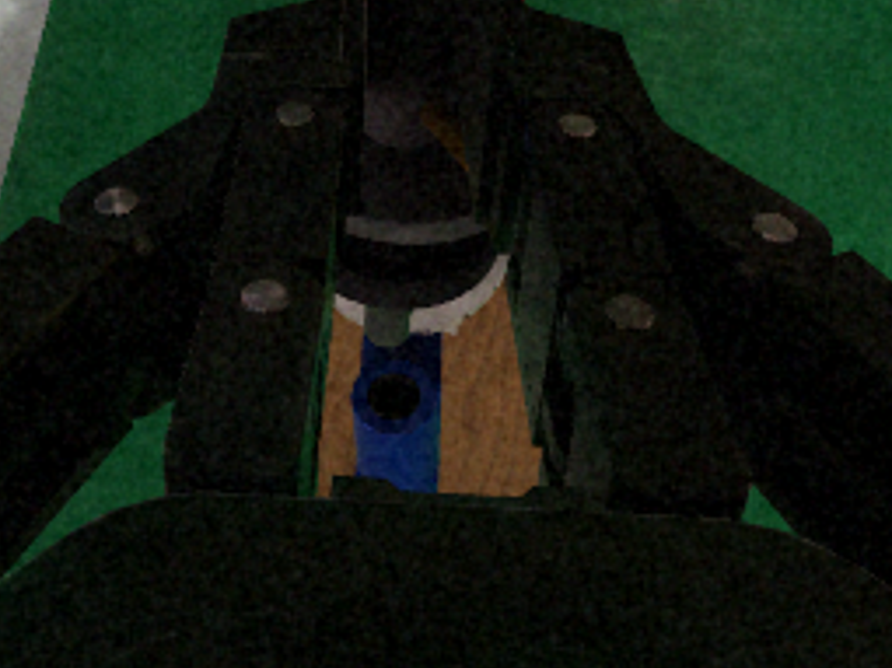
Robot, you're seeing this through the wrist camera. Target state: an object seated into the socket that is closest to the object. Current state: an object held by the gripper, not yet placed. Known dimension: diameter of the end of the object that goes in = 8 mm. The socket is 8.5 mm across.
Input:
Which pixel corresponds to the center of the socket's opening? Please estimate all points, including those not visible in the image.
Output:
[394, 396]
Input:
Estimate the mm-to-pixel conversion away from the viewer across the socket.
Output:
4.6
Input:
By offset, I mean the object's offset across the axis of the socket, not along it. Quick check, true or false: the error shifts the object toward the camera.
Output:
True
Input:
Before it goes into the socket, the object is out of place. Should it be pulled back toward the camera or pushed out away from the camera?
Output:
Pushed out
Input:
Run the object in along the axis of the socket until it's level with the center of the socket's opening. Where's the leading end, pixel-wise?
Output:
[393, 435]
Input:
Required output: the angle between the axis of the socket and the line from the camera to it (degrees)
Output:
32°
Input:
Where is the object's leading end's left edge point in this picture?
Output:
[363, 331]
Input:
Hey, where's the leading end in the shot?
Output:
[386, 331]
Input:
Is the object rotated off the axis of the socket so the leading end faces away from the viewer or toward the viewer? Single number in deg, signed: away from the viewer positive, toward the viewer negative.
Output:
-4
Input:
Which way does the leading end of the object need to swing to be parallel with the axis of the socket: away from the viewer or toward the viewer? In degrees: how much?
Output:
away, 4°
